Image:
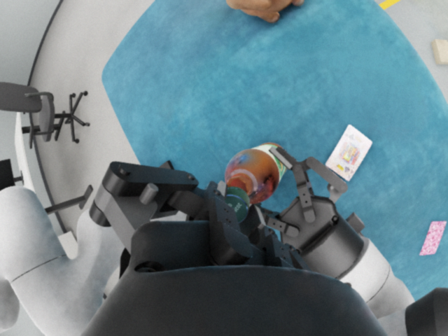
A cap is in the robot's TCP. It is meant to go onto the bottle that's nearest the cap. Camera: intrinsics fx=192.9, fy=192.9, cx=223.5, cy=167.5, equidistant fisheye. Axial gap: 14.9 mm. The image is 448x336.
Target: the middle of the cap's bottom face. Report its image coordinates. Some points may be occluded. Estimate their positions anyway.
x=233, y=201

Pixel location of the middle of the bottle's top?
x=236, y=189

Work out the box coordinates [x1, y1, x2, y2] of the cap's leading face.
[217, 186, 249, 215]

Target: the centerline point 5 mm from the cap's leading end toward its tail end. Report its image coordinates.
x=232, y=204

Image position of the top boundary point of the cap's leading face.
x=233, y=186

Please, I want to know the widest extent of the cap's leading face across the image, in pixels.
33

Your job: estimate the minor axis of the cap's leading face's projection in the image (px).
29

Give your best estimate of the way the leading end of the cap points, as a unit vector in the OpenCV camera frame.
[0.17, -0.30, 0.94]

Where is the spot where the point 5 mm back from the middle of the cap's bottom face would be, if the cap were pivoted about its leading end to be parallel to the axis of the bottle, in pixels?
x=231, y=203

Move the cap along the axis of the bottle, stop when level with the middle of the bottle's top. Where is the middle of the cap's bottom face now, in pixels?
x=238, y=196

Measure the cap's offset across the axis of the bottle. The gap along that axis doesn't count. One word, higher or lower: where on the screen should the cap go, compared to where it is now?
higher

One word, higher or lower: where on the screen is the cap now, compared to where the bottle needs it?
lower

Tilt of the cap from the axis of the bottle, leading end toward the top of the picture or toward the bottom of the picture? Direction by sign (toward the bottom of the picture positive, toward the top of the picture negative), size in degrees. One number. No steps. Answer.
-6.3

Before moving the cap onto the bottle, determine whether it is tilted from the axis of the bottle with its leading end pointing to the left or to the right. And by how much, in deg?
12.5° left

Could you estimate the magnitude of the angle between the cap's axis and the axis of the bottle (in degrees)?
14.0
